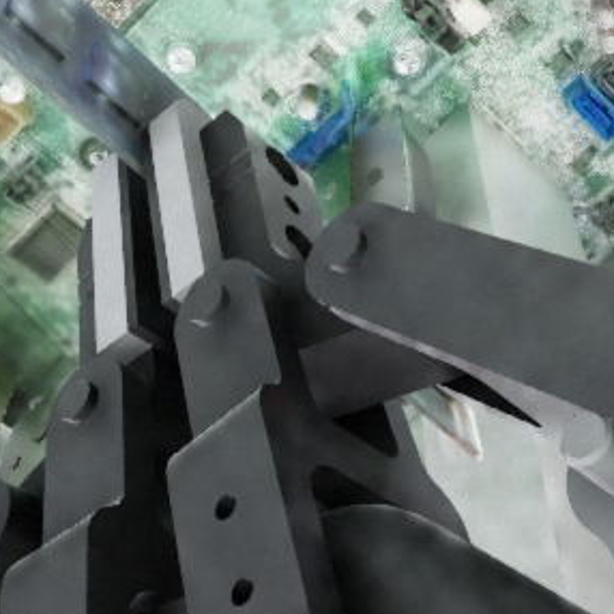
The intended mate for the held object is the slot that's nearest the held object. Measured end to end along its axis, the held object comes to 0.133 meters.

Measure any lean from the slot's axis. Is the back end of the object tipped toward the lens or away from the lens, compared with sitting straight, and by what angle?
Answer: Toward the lens, 8°
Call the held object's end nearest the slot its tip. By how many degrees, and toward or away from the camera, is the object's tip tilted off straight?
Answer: 8 degrees, away from the camera.
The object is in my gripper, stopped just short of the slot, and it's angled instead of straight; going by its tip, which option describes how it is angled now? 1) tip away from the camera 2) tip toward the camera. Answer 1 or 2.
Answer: 1
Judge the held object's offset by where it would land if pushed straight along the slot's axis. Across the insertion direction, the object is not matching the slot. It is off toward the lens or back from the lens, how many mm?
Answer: Toward the lens, 18.9 mm.
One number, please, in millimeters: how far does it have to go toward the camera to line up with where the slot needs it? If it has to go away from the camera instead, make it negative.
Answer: -18.9 mm
